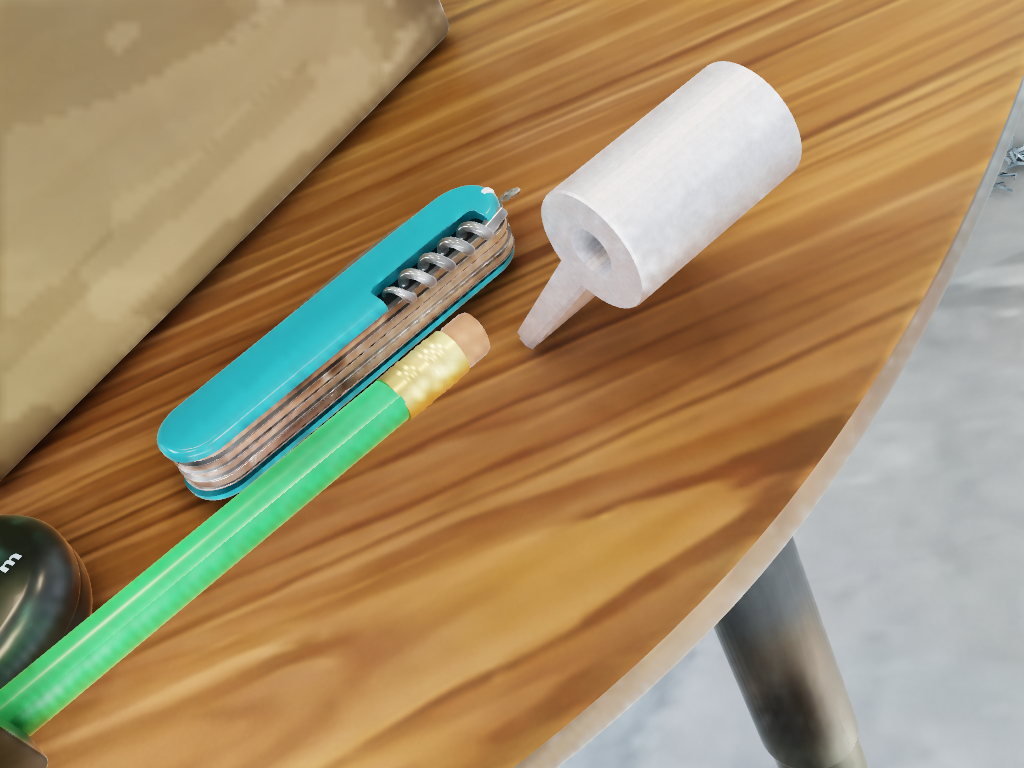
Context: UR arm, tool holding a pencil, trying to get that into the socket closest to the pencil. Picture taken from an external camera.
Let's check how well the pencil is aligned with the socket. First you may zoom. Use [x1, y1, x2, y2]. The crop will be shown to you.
[330, 140, 680, 490]
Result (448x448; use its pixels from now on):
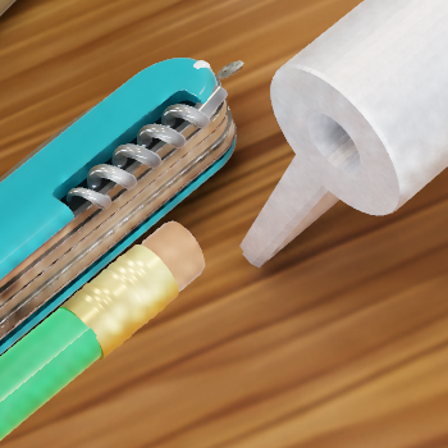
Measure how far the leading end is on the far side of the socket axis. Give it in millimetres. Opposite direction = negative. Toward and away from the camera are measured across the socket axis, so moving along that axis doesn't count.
-3.1
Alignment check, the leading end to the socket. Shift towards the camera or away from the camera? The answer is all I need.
away
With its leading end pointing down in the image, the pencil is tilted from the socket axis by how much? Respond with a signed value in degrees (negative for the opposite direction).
0
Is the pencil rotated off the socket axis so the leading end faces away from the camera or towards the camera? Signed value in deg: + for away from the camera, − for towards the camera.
-1
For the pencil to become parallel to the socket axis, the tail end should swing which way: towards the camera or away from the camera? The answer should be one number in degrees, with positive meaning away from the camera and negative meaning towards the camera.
-1
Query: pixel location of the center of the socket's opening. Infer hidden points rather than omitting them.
[333, 143]
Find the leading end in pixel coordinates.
[190, 242]
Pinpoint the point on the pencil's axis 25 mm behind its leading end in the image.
[47, 361]
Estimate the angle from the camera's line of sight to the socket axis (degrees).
65°
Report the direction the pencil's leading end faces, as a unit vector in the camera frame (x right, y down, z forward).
[0.72, -0.62, 0.32]
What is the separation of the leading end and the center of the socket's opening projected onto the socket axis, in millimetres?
26.5 mm
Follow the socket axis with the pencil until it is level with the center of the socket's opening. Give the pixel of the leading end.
[331, 125]
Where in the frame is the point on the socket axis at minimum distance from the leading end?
[194, 259]
